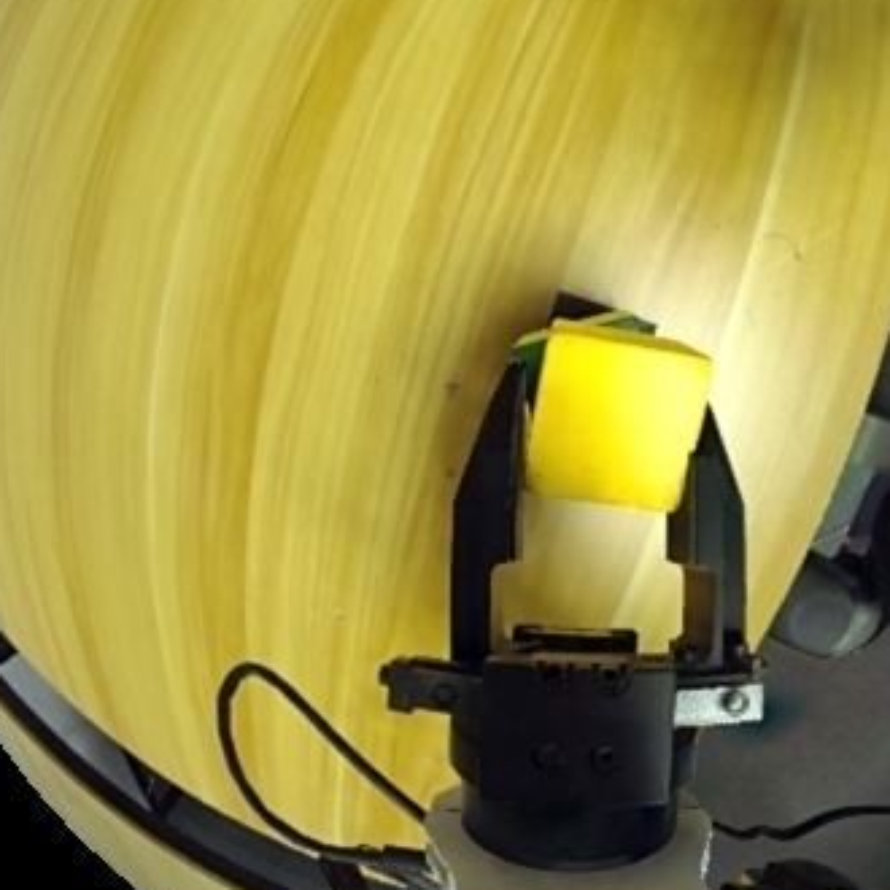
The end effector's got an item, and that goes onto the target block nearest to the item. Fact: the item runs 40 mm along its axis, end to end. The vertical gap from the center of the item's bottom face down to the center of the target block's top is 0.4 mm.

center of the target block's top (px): (591, 393)
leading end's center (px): (605, 391)
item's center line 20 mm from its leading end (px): (610, 407)
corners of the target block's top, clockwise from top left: (510, 347), (638, 313), (669, 436), (546, 469)
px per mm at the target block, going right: 3.3
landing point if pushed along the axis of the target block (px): (605, 391)
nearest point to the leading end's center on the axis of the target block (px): (591, 393)
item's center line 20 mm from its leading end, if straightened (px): (610, 406)
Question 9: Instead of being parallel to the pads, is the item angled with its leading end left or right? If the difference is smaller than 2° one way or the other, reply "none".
none
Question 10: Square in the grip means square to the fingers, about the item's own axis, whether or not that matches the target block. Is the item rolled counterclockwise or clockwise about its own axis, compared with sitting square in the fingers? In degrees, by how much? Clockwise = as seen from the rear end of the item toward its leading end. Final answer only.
7° clockwise
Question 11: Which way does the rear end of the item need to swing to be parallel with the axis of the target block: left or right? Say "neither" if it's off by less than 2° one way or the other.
neither
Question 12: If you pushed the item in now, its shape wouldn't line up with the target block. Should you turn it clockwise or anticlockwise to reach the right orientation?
Turn it anticlockwise.
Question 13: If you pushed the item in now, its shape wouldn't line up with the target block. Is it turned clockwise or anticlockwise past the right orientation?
It's turned clockwise past it.
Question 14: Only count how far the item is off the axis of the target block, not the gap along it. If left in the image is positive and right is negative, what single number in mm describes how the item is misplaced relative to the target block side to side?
-4 mm
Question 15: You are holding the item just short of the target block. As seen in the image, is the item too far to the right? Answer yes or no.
Yes
